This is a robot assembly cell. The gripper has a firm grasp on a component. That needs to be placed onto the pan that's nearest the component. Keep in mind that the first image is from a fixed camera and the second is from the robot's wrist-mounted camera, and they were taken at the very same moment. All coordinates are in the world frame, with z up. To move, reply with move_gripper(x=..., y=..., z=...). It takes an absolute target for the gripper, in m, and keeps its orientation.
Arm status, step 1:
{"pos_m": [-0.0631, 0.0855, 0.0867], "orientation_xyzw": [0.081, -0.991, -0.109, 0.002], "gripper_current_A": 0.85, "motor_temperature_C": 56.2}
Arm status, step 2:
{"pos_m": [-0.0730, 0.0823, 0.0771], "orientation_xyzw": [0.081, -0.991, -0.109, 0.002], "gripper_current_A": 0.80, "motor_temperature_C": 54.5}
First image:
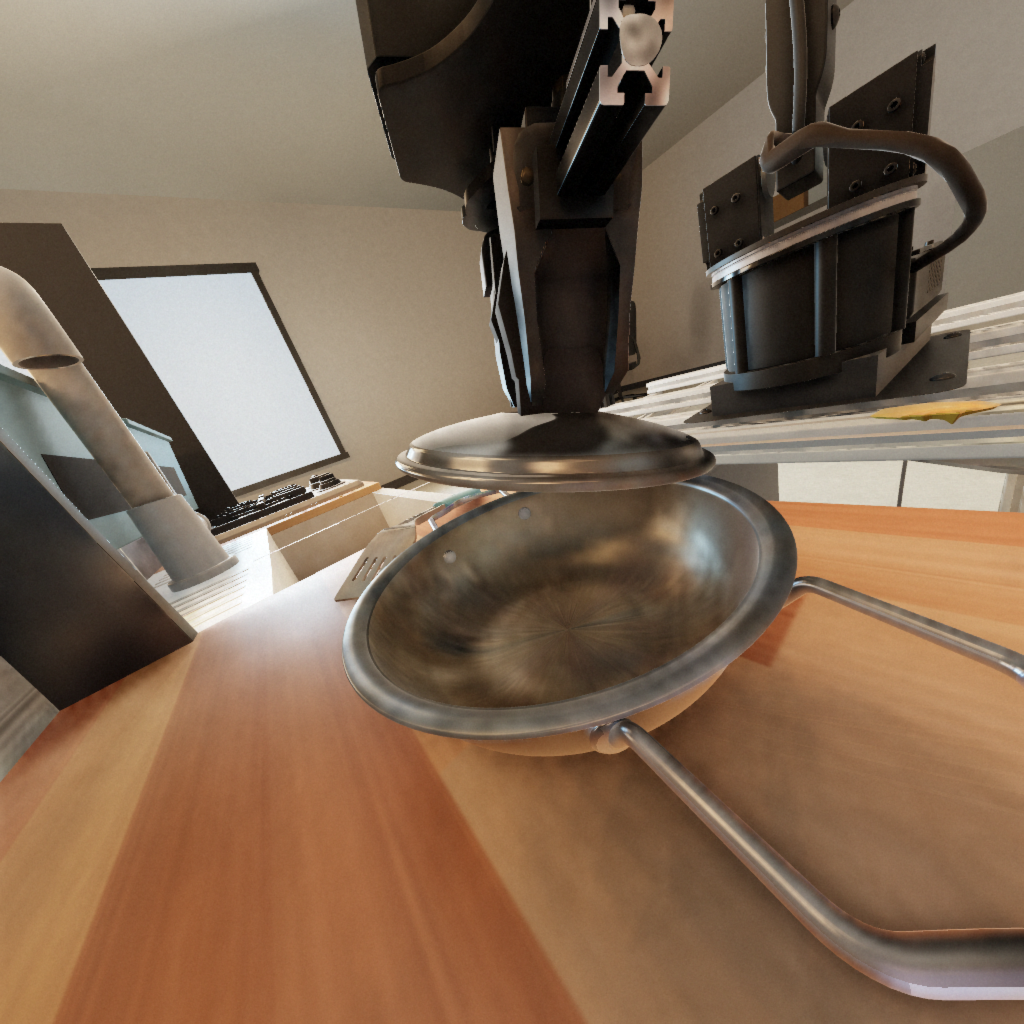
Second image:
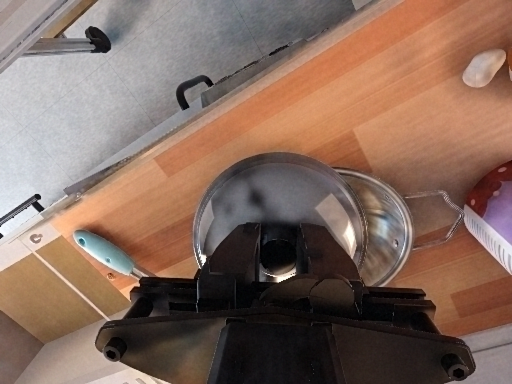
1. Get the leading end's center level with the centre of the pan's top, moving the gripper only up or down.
move_gripper(x=-0.0730, y=0.0823, z=0.0634)
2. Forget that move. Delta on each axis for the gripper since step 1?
[-0.0099, -0.0032, -0.0096]
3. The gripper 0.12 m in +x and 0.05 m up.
move_gripper(x=0.0470, y=0.0823, z=0.1271)
